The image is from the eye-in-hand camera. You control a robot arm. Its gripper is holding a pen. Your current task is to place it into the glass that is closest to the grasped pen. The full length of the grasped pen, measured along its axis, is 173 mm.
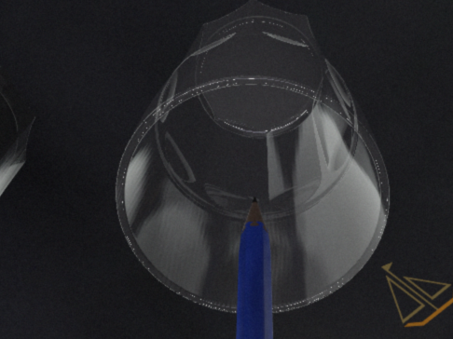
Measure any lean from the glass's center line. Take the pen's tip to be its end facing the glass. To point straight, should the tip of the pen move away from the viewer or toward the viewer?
away
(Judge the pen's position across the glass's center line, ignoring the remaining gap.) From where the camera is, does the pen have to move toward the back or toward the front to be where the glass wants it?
back
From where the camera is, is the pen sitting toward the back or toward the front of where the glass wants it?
front
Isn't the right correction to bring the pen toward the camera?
No
